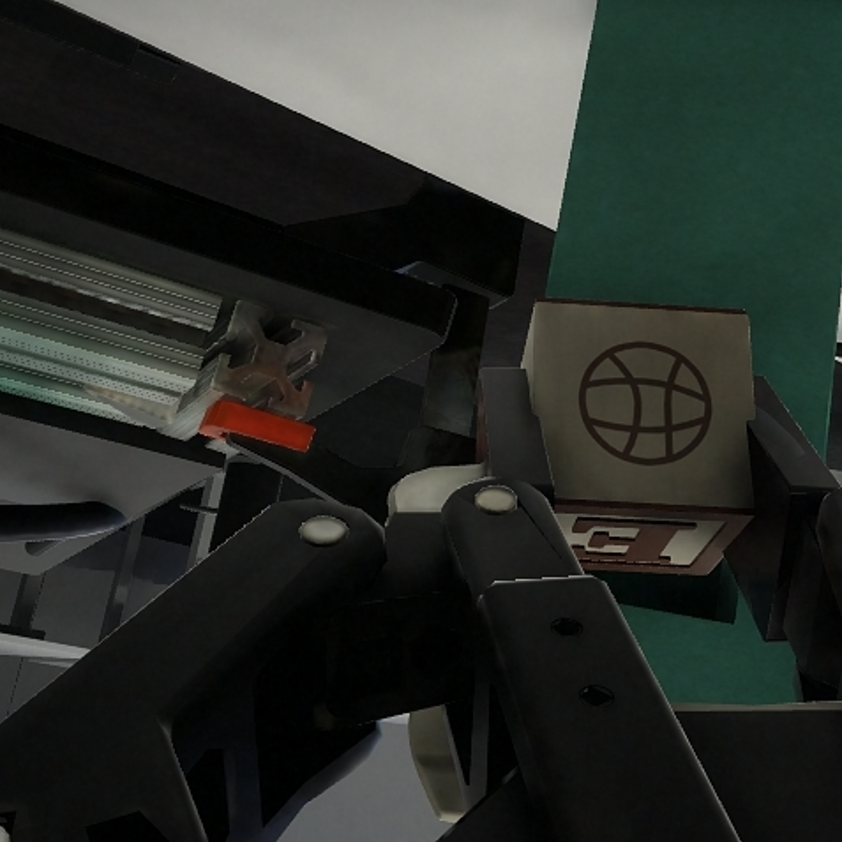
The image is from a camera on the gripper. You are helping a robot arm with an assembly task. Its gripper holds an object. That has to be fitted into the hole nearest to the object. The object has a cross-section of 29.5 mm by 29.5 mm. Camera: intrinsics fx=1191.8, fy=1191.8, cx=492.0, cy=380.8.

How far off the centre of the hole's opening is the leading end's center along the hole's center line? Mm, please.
Can't tell exactly from nearly end-on: roughly 0 to 16 mm. A look from the side would help.

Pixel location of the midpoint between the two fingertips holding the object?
(616, 433)

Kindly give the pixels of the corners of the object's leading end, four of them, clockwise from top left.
(515, 384), (699, 394), (707, 575), (510, 566)

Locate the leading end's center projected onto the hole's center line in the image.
(663, 497)

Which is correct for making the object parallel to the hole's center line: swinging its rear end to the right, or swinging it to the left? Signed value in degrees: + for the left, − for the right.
3

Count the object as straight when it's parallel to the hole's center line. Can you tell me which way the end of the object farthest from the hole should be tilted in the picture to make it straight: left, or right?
Left

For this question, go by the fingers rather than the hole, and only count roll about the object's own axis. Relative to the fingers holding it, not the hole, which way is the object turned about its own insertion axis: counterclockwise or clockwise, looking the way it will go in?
Clockwise

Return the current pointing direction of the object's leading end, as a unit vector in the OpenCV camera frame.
[-0.07, 0.41, 0.91]

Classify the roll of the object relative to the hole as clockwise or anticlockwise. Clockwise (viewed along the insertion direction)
Anticlockwise

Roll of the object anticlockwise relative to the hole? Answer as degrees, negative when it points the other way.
8

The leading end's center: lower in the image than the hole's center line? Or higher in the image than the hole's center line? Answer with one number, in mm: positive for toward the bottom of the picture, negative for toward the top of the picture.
-3.1

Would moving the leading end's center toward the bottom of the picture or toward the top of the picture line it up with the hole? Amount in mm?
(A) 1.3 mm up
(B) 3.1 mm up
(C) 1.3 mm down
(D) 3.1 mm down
D

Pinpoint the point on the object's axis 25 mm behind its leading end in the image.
(638, 414)

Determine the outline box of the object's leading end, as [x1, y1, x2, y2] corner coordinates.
[510, 384, 707, 575]

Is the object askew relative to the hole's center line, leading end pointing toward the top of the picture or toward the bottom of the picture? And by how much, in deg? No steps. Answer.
Down, 6 degrees

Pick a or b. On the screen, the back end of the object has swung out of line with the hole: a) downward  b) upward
b

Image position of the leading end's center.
(608, 477)

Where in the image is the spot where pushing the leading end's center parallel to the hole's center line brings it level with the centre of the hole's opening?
(600, 494)

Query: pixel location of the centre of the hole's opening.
(651, 513)
